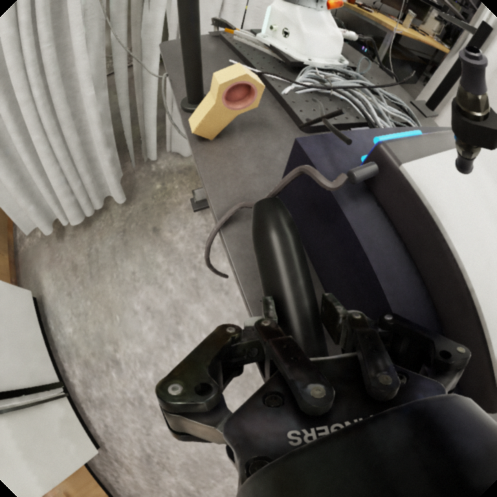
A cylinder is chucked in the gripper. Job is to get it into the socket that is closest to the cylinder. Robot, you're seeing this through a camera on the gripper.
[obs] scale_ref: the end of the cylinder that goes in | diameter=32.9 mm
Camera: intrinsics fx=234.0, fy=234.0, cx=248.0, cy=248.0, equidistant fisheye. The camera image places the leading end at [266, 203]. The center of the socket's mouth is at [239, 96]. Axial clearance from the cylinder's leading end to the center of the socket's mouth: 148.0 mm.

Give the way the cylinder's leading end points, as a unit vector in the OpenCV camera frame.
[-0.20, -0.94, 0.27]
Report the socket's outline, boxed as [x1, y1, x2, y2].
[224, 83, 254, 108]
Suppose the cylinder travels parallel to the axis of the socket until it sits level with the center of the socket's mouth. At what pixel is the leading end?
[223, 102]
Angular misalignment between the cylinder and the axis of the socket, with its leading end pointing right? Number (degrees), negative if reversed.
7
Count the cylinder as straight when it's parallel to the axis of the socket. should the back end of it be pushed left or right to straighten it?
right
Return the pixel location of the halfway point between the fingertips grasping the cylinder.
[296, 307]
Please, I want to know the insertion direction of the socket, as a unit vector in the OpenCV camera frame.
[-0.31, -0.91, 0.29]
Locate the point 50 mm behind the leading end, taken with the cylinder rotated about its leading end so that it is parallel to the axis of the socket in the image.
[288, 257]
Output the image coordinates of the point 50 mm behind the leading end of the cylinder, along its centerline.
[280, 259]
